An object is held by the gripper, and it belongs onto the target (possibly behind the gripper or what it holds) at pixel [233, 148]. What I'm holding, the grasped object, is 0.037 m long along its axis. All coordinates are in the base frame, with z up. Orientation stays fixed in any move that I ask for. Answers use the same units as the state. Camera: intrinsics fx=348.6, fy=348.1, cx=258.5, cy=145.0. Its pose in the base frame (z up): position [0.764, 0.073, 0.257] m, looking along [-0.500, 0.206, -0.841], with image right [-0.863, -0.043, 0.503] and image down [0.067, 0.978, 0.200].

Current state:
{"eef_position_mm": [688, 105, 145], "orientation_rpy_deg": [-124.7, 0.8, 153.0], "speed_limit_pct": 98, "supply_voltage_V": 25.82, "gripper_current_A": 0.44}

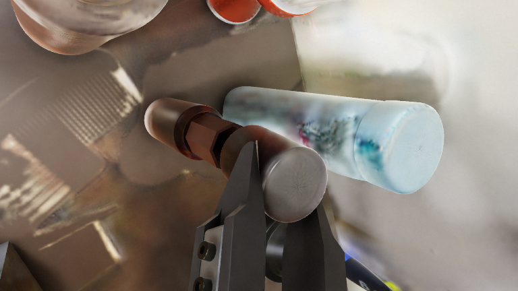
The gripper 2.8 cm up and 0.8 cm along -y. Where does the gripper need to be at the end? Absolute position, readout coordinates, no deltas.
[688, 97, 173]
